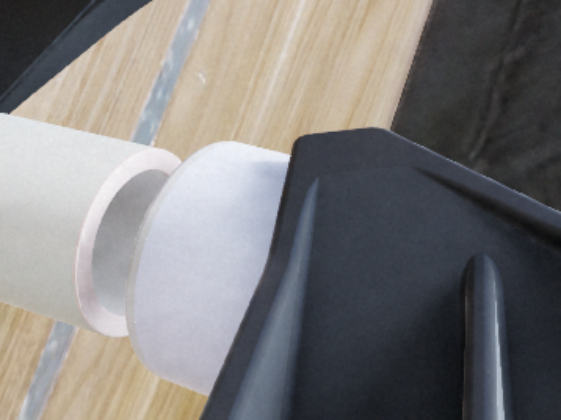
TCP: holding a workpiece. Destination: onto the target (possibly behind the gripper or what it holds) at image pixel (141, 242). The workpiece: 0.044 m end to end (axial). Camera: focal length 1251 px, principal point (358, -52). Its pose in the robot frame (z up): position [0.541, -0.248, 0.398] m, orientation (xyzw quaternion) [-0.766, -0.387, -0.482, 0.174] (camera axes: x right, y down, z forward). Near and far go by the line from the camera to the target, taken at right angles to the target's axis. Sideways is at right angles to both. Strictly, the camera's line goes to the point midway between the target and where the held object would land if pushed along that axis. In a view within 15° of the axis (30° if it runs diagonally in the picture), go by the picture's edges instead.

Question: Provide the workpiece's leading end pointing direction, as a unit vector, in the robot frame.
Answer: [0.01, 0.04, -1.00]

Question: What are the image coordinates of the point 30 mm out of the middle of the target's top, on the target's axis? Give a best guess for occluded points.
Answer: (322, 292)

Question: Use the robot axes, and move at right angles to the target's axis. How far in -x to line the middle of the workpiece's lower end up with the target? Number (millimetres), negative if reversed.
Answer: 2.8

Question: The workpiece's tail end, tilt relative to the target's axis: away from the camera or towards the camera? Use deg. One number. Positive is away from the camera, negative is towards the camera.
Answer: -1

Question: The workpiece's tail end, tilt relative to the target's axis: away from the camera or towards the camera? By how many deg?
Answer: Towards, 1°

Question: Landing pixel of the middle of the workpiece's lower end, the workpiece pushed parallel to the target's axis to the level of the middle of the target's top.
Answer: (154, 244)

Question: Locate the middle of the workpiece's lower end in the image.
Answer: (201, 257)

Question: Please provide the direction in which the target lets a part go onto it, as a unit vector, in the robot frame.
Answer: [0.00, 0.00, -1.00]

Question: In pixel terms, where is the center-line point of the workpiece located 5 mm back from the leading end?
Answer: (230, 266)

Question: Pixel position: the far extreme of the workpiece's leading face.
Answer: (261, 274)

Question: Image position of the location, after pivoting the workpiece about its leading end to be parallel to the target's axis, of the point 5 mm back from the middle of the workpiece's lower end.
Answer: (230, 265)

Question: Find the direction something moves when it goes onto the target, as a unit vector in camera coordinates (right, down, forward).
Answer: [-0.87, -0.11, 0.47]

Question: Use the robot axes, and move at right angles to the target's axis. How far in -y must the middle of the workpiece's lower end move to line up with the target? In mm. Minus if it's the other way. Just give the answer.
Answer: 1.8

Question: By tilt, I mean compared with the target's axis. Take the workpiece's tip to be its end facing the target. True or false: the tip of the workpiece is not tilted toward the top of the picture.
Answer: False

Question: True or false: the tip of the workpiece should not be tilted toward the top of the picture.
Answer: True

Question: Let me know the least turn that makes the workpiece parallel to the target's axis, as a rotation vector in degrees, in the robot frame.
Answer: [-2, 0, 0]

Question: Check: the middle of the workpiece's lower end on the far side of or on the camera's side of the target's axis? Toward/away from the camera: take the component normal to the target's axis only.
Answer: Far side

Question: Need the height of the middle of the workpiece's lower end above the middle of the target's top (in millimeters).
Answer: 8.4 mm
